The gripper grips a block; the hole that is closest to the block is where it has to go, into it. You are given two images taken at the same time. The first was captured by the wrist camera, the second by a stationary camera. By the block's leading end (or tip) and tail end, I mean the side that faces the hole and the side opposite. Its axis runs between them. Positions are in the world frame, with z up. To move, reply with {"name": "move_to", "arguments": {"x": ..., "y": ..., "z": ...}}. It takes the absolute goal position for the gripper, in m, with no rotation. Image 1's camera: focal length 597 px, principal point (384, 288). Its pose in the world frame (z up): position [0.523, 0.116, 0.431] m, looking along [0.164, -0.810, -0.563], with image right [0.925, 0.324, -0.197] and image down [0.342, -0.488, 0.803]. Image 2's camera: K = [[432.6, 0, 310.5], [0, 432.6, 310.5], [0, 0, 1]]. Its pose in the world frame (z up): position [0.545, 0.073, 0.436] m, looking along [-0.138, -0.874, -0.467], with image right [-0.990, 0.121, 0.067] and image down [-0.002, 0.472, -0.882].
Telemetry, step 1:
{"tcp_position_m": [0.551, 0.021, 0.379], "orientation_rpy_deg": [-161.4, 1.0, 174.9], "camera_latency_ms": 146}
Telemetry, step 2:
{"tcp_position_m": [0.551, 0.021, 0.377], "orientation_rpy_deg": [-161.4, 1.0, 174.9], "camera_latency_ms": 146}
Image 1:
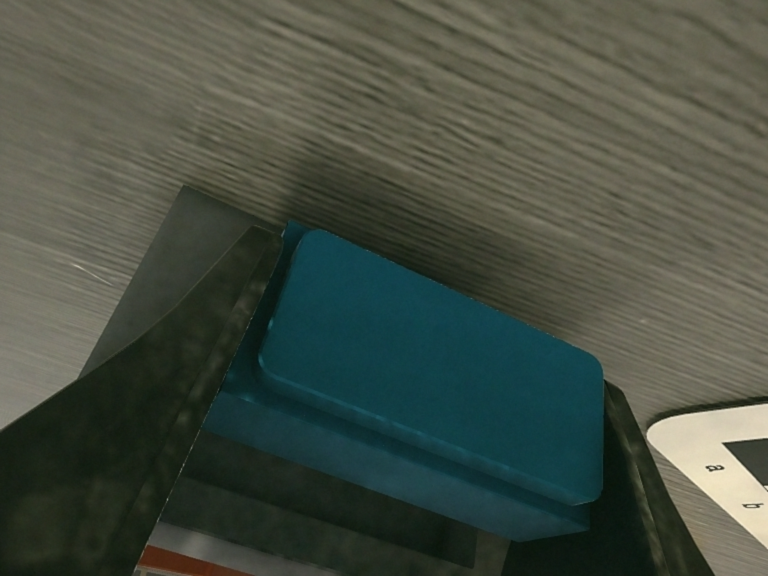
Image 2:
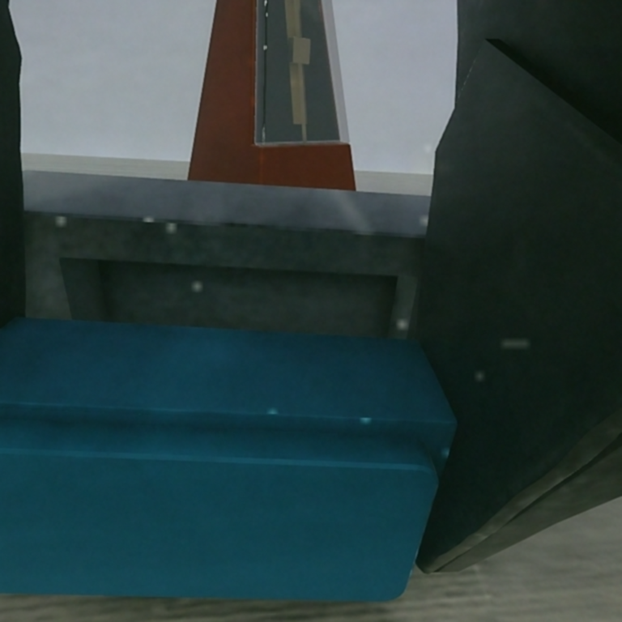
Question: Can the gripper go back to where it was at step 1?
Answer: {"name": "move_to", "arguments": {"x": 0.551, "y": 0.021, "z": 0.379}}
